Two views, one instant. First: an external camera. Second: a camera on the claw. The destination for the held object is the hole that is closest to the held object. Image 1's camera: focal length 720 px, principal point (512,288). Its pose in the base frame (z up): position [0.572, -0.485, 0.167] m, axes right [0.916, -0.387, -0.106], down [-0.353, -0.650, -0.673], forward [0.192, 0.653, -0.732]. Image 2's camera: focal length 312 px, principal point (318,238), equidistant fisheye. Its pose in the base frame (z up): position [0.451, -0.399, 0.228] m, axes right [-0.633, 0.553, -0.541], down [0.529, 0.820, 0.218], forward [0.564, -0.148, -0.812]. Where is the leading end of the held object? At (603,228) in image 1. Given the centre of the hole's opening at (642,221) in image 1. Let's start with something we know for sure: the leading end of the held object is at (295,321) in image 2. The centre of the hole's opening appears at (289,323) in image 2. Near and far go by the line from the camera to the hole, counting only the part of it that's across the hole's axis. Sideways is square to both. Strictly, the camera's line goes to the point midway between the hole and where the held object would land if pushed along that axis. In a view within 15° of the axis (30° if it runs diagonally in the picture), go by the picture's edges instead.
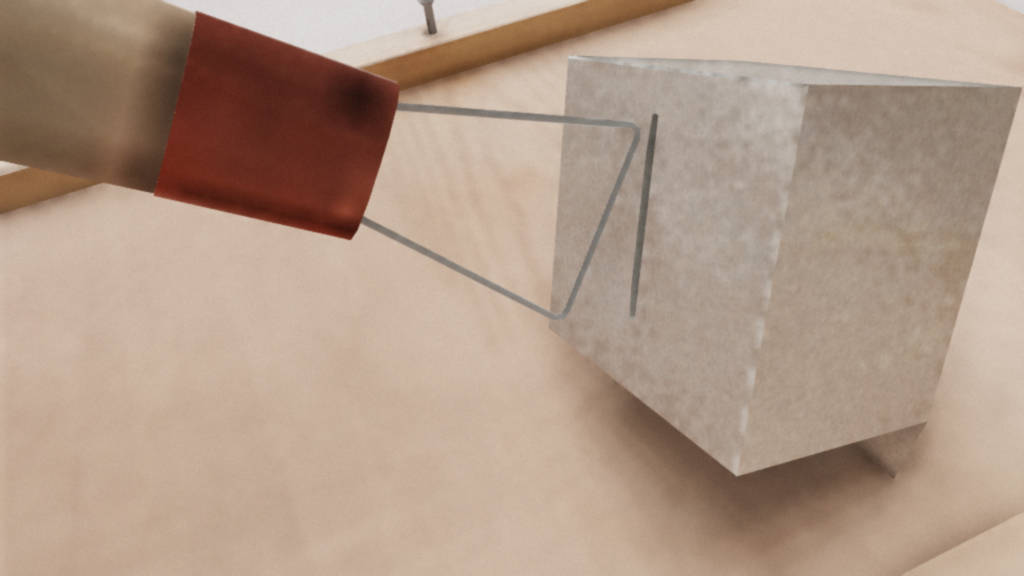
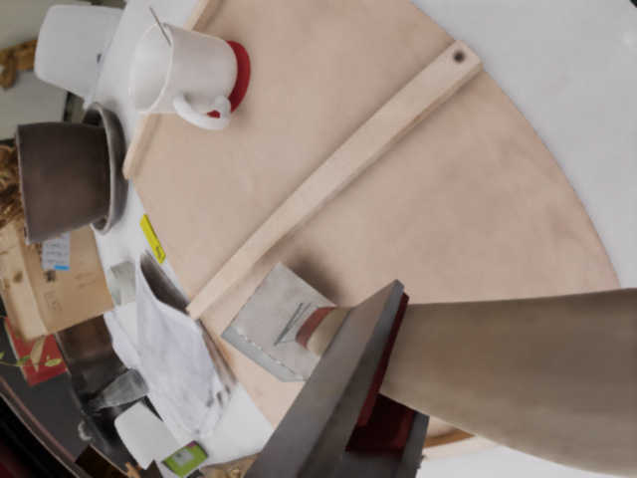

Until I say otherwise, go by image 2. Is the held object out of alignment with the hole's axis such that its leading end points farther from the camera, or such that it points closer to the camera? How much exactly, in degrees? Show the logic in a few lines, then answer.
Leading end at (295,321)
50 mm back along its center line: (310,326)
If it were straight, that would be at (324,304)
The difference has a component of 21.0 px closer to the camera
At about 1.5 px/mm, that's 21.0 / 1.5 = 14.0 mm
Its tail end leans asin(14.0 / 50) = 16° that way, so its leading end points farther from the camera
=> 16 deg farther
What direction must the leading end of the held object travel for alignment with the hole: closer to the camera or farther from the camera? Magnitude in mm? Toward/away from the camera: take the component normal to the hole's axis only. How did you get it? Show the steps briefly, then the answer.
Image 2: leading end at (295,321), hole at (289,323)
Image 1: leading end at (603,228), hole at (642,221)
Let g be the gap along the axis, d the offset away from image 2's camera, and s the offset downward in image 2
s ≈ 0.7 mm
In image 2 it looks 4.6 mm out along the axis: 0.39 g + 0.92 d = 4.6
In image 1 it looks 7.5 mm out along the axis: 0.81 g + 0.4 d + 0.43 s = 7.5
Solving: g = 8.1 mm, d = 1.6 mm
=> 1.6 mm closer
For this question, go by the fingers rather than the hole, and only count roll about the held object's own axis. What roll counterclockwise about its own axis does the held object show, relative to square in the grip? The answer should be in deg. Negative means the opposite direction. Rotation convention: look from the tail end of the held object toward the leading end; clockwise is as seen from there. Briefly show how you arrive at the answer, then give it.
Across its leading end, its midline runs from (277,342) to (312,300)
Square in the fingers, that would run from (278,342) to (311,300)
So it's rolled about 1° clockwise
=> -1
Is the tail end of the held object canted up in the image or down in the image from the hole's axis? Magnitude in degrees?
8 deg down
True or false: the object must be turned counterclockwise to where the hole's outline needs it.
True
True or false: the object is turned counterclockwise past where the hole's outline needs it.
False
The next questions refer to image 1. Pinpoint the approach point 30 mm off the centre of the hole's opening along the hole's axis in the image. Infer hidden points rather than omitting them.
(506,232)
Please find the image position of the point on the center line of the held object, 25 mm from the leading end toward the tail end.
(495,196)
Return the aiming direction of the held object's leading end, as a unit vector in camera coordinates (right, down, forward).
[0.84, 0.19, 0.51]
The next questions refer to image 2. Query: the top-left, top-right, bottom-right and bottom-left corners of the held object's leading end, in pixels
(311,300), (312,301), (278,342), (277,341)
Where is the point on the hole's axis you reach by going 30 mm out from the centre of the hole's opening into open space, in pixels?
(304,315)
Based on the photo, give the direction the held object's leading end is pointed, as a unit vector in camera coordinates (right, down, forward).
[-0.25, 0.20, 0.95]
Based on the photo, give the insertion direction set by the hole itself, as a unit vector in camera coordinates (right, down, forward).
[-0.42, 0.43, 0.80]
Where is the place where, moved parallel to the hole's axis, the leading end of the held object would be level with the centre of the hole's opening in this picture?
(291,323)
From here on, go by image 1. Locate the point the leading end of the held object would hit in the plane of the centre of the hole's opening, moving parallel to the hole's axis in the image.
(637,225)
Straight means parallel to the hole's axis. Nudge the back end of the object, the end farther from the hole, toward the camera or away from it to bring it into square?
Away from it
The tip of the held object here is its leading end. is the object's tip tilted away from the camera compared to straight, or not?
yes
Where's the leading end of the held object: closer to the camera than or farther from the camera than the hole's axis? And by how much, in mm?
1.6 mm farther
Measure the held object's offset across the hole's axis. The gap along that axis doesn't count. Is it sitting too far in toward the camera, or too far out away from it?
Too far out away from it
